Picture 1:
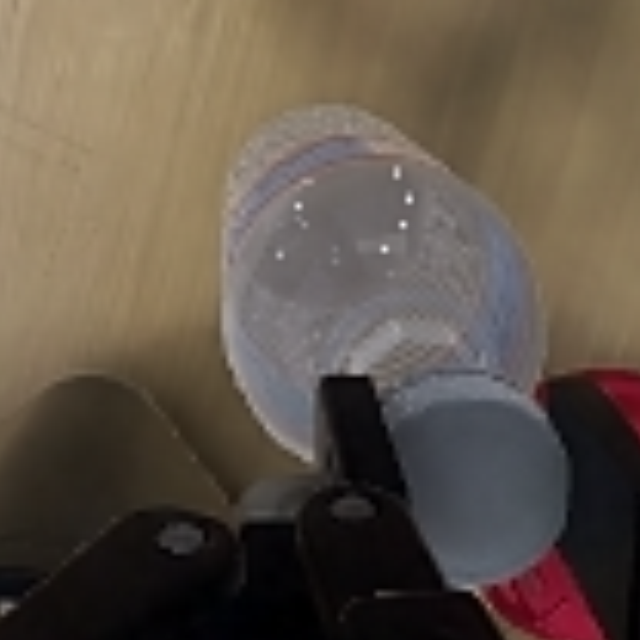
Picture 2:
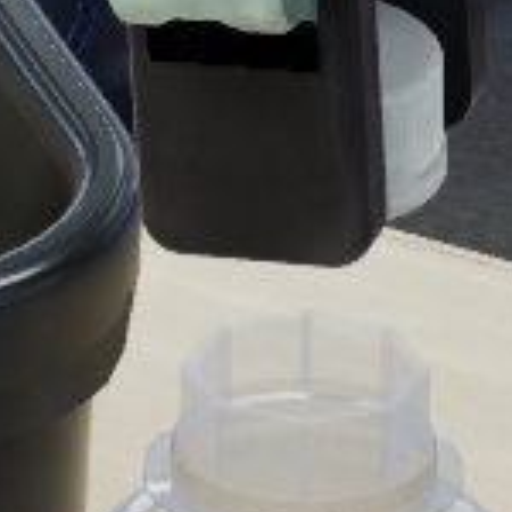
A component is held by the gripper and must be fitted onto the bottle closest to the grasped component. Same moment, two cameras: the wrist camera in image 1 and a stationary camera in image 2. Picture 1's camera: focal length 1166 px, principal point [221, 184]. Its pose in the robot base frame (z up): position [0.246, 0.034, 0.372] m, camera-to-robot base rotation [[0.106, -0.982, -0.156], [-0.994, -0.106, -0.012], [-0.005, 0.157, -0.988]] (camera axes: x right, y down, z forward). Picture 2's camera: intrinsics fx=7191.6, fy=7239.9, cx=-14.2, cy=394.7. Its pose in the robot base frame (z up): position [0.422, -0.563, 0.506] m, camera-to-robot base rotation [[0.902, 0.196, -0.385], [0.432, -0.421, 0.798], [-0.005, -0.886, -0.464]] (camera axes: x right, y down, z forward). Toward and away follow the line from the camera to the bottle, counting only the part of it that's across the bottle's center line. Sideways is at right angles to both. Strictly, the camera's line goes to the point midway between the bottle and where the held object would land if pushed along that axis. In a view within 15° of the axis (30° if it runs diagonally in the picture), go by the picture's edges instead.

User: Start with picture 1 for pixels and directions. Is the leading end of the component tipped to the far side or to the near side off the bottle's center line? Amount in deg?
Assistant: far side, 1 deg
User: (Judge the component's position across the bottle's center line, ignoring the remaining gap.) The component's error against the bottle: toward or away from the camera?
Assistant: Away
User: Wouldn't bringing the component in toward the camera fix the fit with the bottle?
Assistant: Yes
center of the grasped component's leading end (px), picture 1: [453, 459]
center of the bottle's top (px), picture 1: [420, 400]
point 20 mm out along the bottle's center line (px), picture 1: [442, 447]
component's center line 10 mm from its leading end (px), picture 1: [467, 487]
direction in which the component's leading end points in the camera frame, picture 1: [0.01, -0.15, 0.99]
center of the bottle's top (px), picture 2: [305, 365]
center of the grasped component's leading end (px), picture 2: [291, 165]
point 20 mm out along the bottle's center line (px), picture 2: [308, 175]
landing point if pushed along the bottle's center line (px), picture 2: [287, 369]
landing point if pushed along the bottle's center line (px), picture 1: [428, 408]
